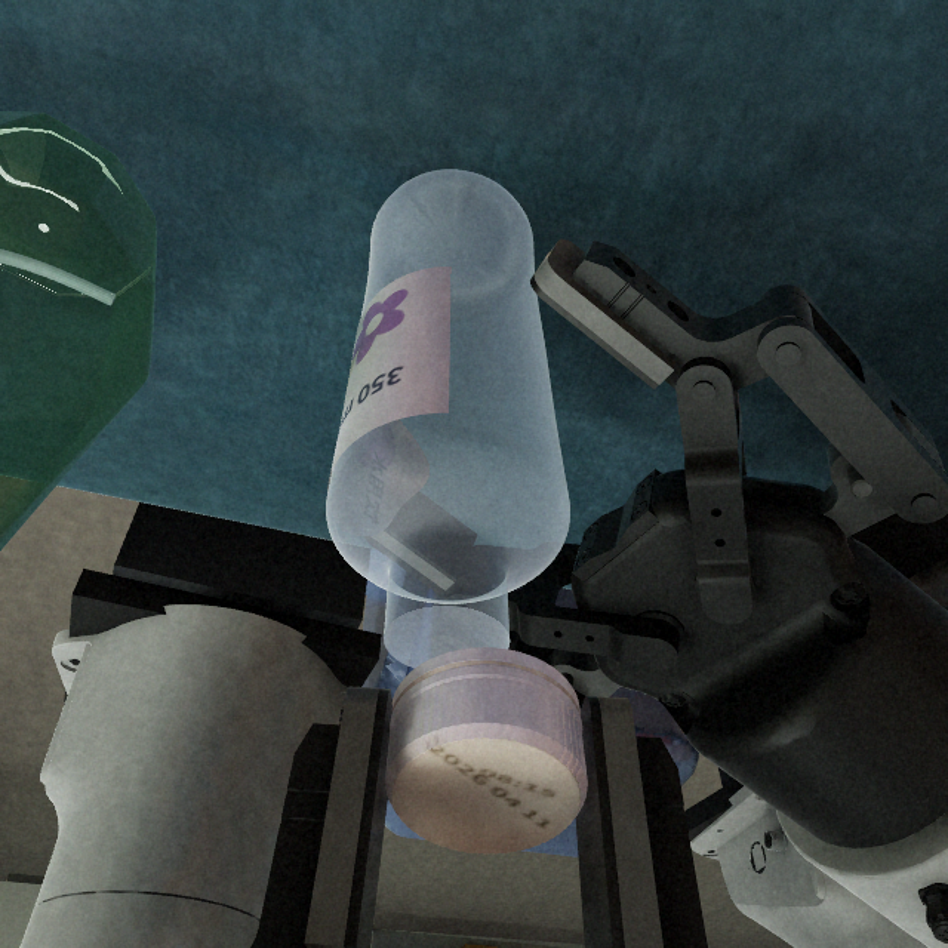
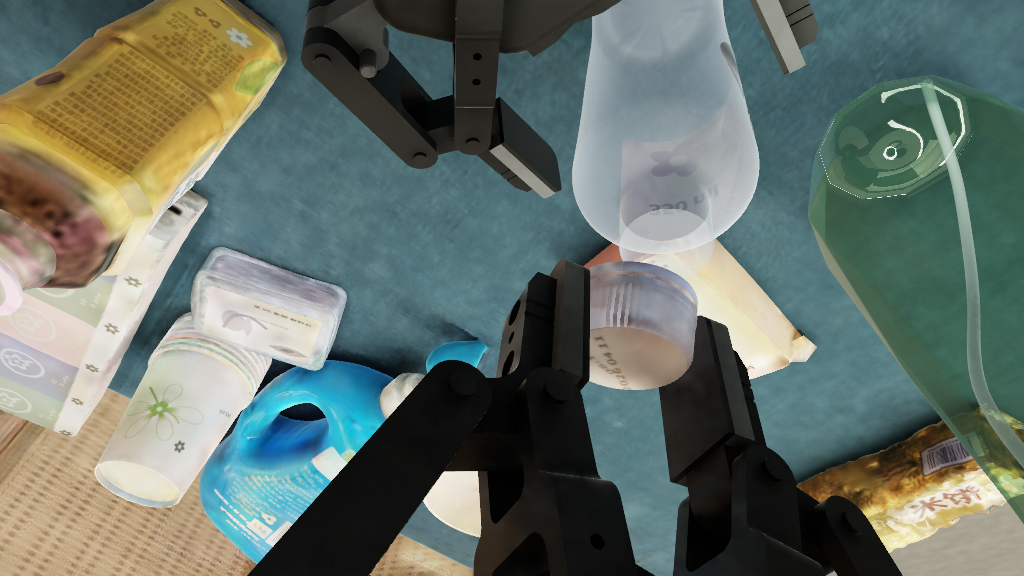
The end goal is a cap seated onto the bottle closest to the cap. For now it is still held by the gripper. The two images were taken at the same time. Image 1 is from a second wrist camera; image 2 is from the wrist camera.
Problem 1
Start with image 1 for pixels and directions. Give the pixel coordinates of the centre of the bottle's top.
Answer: (446, 641)
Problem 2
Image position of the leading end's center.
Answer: (485, 713)
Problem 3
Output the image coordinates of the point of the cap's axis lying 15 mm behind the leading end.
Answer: (484, 789)
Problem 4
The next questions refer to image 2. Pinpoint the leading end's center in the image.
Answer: (630, 301)
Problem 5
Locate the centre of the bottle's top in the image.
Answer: (666, 246)
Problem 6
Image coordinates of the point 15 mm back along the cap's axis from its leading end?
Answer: (626, 351)
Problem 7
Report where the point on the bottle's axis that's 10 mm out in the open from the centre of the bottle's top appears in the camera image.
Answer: (668, 270)
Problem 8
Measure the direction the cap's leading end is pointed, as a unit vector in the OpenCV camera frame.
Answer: [0.17, -0.80, 0.57]
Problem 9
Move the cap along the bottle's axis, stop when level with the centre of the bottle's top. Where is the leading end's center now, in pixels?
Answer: (629, 254)
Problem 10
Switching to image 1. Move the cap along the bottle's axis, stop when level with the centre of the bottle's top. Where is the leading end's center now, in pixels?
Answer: (484, 622)
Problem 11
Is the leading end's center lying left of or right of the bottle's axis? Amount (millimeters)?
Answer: right, 7.4 mm
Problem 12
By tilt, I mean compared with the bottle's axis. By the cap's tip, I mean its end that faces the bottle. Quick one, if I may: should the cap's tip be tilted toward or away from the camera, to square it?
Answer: Toward
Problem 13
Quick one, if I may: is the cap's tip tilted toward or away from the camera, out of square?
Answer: Away
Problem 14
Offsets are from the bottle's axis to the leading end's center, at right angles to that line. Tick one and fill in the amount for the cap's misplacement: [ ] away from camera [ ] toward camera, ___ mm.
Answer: Toward camera, 7.0 mm
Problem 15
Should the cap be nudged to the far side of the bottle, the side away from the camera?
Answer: Yes
